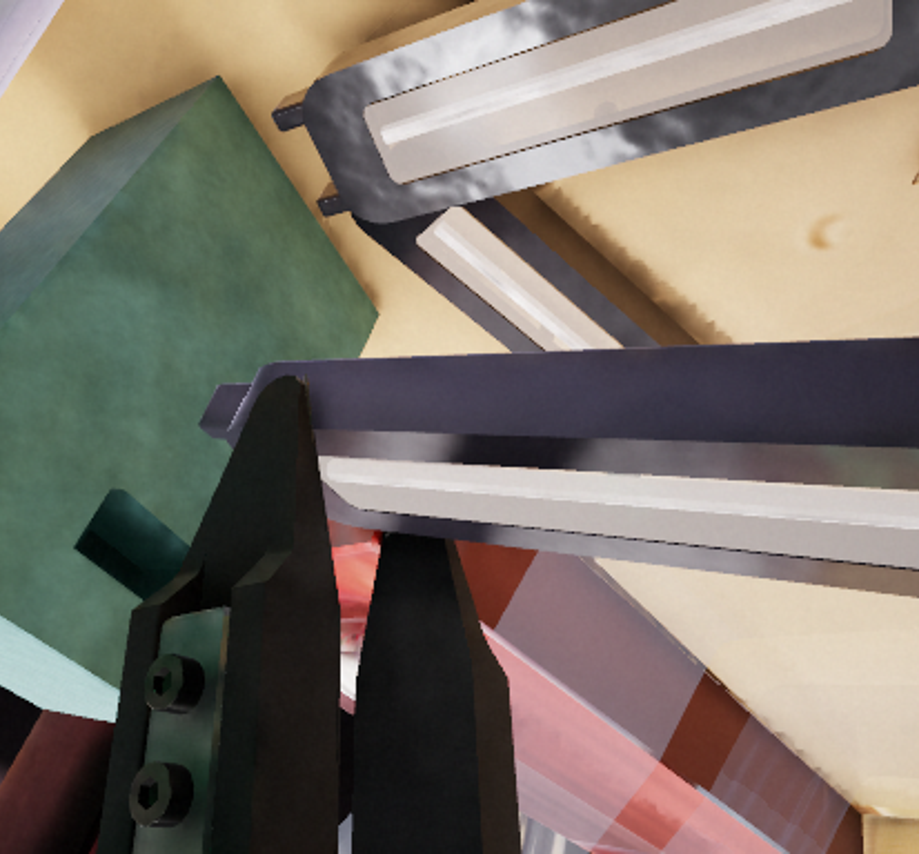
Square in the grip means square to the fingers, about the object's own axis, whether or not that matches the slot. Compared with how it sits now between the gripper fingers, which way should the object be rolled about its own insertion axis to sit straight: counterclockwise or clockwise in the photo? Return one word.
counterclockwise
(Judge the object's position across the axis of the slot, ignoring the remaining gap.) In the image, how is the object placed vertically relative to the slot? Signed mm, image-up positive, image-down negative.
+20.7 mm
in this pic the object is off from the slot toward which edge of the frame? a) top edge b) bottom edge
a
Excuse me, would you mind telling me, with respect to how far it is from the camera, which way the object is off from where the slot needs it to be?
Too near the camera
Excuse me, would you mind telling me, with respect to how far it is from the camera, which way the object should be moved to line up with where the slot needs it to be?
Farther from the camera
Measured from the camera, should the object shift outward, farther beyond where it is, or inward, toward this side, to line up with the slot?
Outward
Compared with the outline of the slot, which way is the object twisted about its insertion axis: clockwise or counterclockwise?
It's twisted counterclockwise.
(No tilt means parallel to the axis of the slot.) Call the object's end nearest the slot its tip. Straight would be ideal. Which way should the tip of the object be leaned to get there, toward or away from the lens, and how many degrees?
Toward the lens, 2°
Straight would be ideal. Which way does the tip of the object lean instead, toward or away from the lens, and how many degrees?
Away from the lens, 2°
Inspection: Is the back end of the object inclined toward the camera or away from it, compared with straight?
The back end is inclined 2° toward the camera.
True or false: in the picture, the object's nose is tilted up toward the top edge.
True
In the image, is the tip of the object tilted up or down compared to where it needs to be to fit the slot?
up
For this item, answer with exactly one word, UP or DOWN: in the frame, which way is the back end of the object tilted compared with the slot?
DOWN
